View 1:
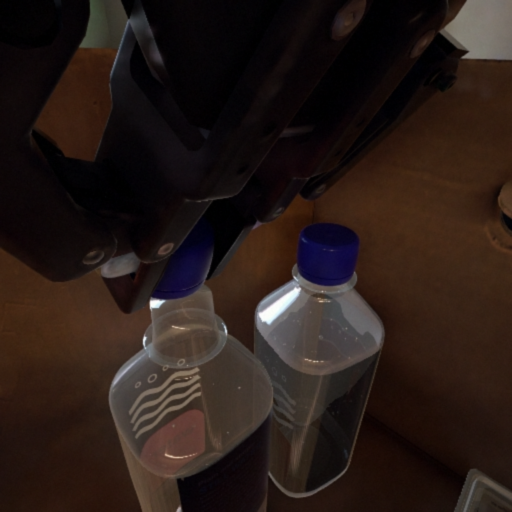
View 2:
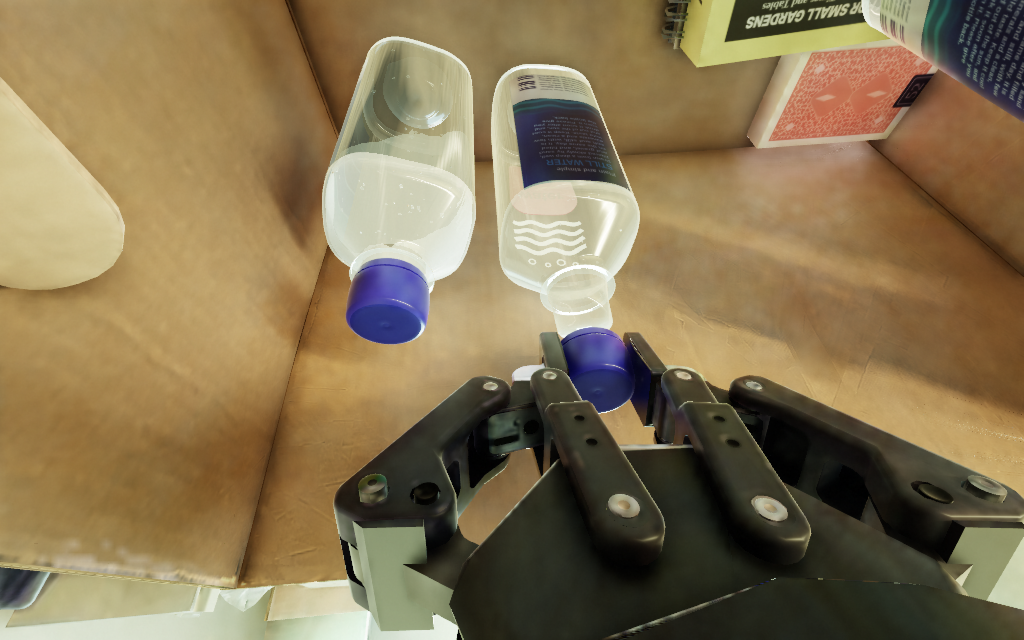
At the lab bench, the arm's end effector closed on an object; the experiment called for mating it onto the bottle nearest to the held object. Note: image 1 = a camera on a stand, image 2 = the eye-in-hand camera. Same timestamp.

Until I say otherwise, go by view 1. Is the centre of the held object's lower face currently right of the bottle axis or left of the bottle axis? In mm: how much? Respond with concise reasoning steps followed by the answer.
Leading end at (166, 273), bottle at (181, 297)
Gap along the axis ≈ 8.7 mm
Pushed straight on, it lands at (169, 292)
Its miss has a component of 11.4 px left
Scale that way ≈ 2.72 px/mm
Offset = 11.4 / 2.72 = 4.2 mm
Answer: 4.2 mm left

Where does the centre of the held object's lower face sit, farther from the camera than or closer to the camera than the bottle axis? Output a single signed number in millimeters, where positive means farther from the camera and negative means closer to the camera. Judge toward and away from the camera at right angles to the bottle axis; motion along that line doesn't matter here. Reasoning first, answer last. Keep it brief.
View 1: leading end at (166, 273), bottle at (181, 297)
View 2: leading end at (589, 351), bottle at (584, 326)
Let g be the gap along the axis, d the offset away from view 1's camera, and s the offset to the right in view 1
s ≈ -4.2 mm
In view 1 it looks 9.7 mm out along the axis: 0.8 g + 0.59 d + 0.01 s = 9.7
In view 2 it looks -0.4 mm across the axis (right is positive): -0.72 d - 0.69 s = -0.4
Solving: g = 8.8 mm, d = 4.6 mm
Answer: +4.6

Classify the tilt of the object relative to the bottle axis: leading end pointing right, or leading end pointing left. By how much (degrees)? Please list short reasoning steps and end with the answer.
Leading end at (166, 273)
10 mm back along its center line: (169, 252)
If it were straight, that would be at (163, 249)
The difference has a component of 5.3 px right
At about 2.91 px/mm, that's 5.3 / 2.91 = 1.8 mm
Its tail end leans asin(1.8 / 10) = 10° that way, so its leading end points left
Answer: 10° left

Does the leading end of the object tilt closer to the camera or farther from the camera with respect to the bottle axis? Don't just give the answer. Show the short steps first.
If it were straight, the object would be seen about 58° from end-on
It's seen about 49° from end-on
Its tail end leans 58 - 49 = 9° closer to the camera, so its leading end points farther from the camera
Answer: Farther
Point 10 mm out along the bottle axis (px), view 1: (179, 275)
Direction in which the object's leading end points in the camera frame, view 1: [-0.23, 0.78, 0.58]
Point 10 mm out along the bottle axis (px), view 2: (589, 346)
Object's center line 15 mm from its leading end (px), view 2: (595, 378)
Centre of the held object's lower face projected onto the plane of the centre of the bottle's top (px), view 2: (585, 334)
